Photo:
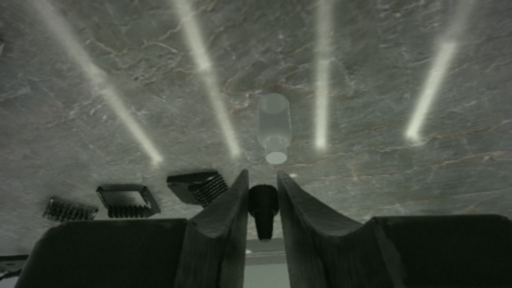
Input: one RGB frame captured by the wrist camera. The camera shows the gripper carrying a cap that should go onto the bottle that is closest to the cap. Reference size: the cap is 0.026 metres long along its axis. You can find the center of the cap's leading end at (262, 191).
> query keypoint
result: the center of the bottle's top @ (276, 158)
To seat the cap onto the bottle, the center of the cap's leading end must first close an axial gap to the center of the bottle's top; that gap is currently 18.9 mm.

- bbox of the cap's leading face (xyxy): [248, 184, 277, 198]
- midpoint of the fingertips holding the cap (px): (261, 165)
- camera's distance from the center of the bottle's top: 15.4 cm
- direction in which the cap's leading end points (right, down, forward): [-0.03, -0.77, 0.64]
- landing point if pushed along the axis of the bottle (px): (262, 161)
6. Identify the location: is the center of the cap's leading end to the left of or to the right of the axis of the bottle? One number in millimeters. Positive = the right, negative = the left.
-8.0
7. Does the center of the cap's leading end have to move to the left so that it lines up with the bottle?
no
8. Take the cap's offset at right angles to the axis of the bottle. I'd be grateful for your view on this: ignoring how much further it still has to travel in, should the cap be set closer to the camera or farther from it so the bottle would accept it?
closer
